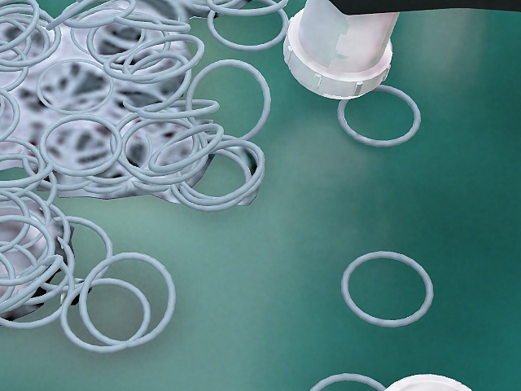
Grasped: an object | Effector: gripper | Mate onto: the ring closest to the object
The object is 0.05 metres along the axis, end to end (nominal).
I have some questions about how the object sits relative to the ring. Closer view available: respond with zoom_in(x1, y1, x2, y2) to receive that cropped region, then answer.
zoom_in(210, 0, 480, 270)
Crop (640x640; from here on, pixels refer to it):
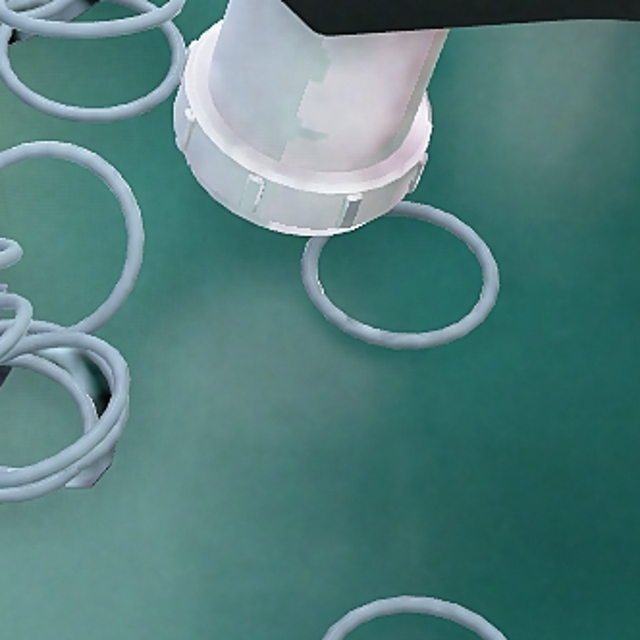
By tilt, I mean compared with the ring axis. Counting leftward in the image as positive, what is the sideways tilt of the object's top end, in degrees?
-9°
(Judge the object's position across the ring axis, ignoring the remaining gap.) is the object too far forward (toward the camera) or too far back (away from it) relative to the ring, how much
too far back, 1 mm
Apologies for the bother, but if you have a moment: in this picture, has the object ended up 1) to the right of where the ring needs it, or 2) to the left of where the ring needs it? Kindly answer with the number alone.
2
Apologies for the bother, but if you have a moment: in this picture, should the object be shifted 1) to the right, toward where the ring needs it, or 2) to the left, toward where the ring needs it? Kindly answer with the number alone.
1
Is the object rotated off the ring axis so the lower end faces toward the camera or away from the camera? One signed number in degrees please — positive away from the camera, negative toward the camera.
1
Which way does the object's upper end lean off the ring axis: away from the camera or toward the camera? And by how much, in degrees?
toward, 1 degree
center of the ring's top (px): [401, 268]
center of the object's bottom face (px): [288, 155]
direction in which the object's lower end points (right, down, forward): [-0.20, 0.61, 0.77]
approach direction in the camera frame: [-0.05, 0.64, 0.76]
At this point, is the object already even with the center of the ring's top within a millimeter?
no
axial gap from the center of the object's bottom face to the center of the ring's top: 15 mm
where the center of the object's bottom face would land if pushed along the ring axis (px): [277, 243]
